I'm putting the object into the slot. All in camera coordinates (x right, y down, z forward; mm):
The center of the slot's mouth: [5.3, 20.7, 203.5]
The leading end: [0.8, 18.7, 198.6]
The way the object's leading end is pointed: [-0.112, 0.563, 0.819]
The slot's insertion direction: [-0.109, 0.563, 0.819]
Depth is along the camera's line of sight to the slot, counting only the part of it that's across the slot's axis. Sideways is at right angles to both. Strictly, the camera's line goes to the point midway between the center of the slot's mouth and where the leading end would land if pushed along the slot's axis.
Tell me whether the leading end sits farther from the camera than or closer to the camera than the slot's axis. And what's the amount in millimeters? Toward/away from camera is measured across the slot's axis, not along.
2.2 mm closer
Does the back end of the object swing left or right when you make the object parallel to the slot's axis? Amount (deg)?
0°
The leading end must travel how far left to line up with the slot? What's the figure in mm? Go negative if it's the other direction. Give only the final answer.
-4.7
